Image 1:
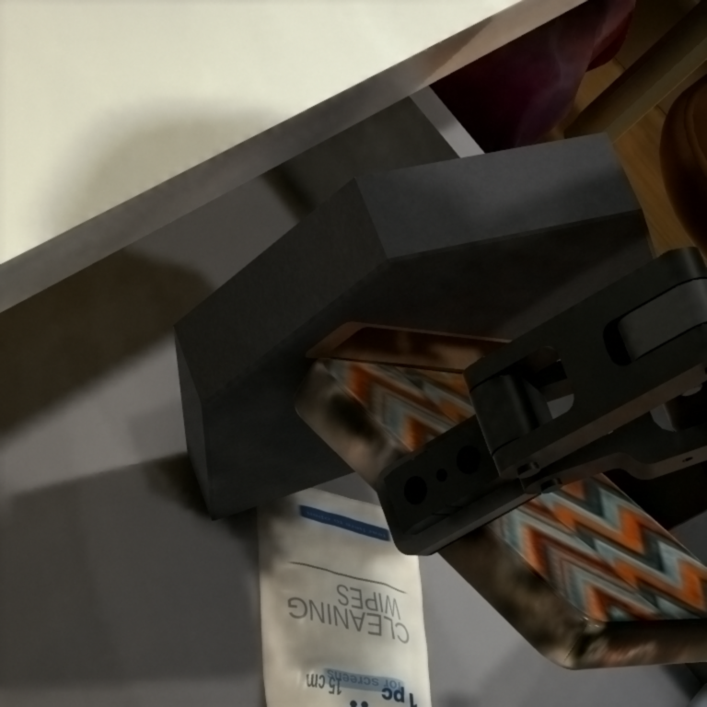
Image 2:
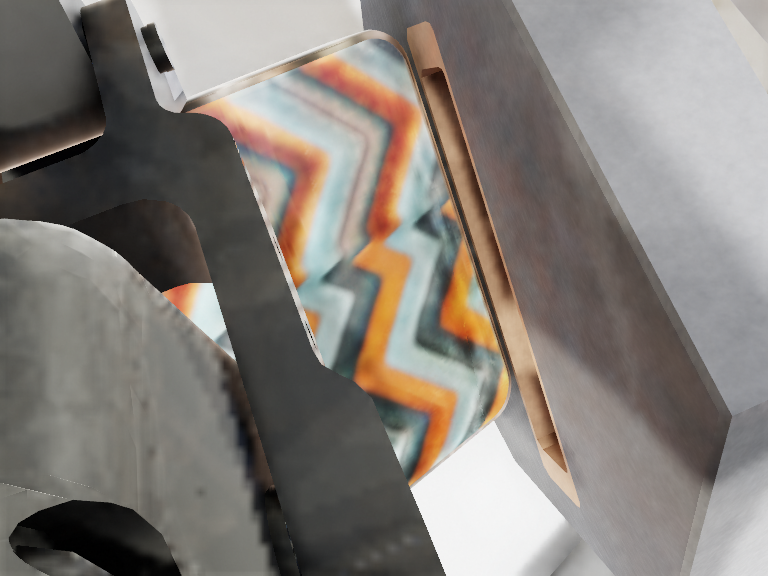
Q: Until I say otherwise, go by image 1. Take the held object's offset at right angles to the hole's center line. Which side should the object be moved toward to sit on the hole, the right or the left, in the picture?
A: right

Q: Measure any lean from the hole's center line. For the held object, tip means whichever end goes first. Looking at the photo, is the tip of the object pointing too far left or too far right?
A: It's pointing too far left.

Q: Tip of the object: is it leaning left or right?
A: Left.

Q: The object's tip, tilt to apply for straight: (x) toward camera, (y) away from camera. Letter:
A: x

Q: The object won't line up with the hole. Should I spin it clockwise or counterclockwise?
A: Spin it 2° counterclockwise.
